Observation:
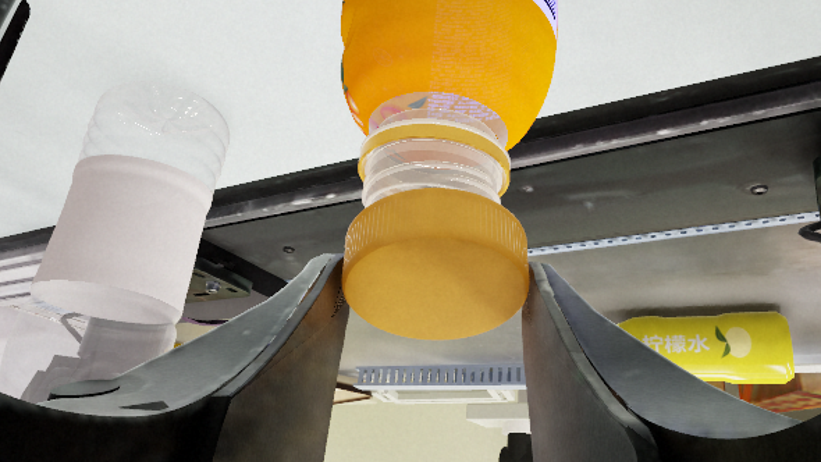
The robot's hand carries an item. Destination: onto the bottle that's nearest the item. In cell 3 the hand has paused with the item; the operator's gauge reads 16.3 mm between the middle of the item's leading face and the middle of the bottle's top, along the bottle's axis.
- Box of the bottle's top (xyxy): [364, 183, 495, 241]
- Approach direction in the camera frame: [0.08, -0.89, 0.46]
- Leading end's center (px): [436, 249]
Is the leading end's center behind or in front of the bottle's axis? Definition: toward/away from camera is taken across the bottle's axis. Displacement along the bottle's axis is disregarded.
In front
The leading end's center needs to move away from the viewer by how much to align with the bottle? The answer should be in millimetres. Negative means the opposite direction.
+17.3
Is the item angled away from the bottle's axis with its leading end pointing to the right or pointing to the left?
Left
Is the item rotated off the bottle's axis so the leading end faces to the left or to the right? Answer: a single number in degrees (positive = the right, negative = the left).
-3
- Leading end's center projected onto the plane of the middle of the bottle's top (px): [442, 184]
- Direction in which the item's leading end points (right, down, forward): [-0.01, -0.74, 0.68]
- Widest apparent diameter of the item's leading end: 182 px
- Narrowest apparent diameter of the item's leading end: 112 px
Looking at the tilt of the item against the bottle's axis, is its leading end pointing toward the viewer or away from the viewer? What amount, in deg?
Away, 15 degrees
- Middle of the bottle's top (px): [429, 215]
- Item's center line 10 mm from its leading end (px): [435, 287]
